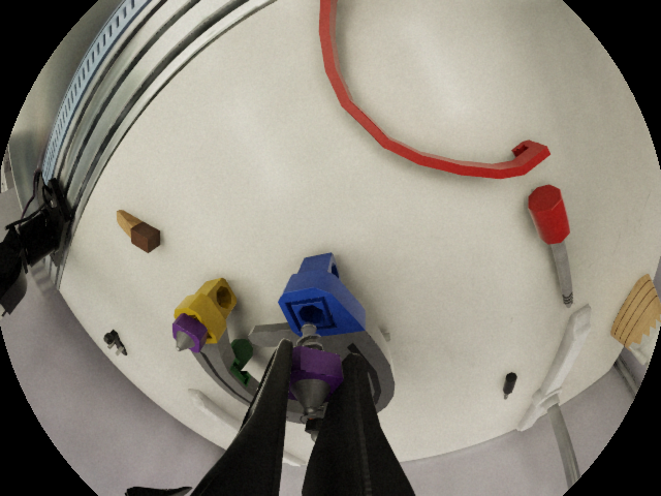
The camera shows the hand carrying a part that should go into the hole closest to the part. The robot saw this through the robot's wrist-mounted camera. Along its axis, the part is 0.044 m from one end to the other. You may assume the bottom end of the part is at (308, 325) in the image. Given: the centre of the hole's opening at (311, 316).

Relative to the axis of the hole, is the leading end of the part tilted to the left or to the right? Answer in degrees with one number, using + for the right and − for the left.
-10.8

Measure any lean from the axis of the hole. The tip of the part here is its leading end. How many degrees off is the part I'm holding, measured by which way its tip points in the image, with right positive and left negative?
-10.8°

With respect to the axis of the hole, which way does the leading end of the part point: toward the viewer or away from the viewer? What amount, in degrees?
away, 3.9°

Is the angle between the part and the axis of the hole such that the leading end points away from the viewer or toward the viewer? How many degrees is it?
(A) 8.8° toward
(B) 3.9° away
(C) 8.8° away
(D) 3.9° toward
B

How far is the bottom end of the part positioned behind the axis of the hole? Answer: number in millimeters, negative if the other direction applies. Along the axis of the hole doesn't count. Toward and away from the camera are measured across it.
-0.2

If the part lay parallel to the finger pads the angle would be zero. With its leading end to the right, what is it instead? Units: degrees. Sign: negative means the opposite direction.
-2.1
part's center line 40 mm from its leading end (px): (311, 403)
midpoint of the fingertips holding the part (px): (312, 367)
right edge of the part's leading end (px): (315, 326)
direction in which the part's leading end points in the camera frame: [-0.09, -0.42, 0.90]
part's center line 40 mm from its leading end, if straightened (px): (288, 402)
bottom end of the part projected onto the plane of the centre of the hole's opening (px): (311, 315)
